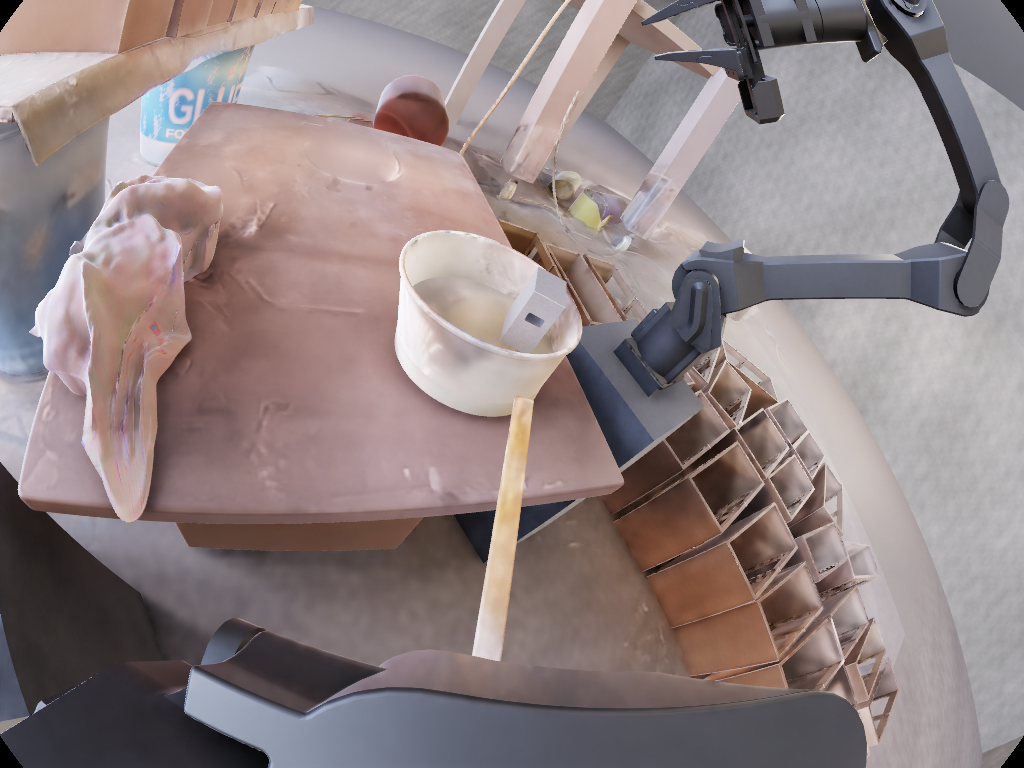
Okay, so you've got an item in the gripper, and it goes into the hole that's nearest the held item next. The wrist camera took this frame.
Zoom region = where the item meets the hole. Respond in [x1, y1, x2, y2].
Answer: [430, 310, 630, 510]
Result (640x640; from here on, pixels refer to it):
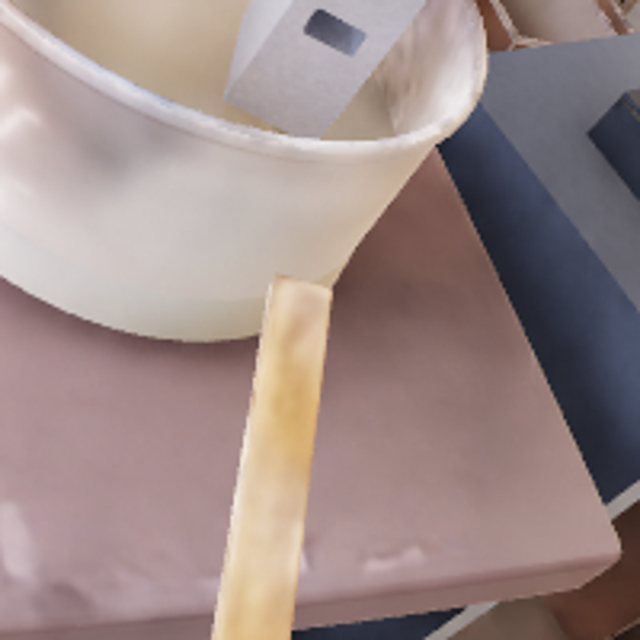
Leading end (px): (300, 288)
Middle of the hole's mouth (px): (334, 32)
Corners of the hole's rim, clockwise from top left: (317, 7), (369, 34), (351, 58), (300, 31)
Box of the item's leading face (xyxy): [267, 270, 334, 307]
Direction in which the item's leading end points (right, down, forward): [0.12, -0.67, 0.73]
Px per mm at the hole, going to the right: 4.8
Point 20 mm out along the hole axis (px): (326, 90)
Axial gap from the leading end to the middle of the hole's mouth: 74.9 mm
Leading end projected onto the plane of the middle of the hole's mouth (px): (336, 32)
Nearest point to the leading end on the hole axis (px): (298, 288)
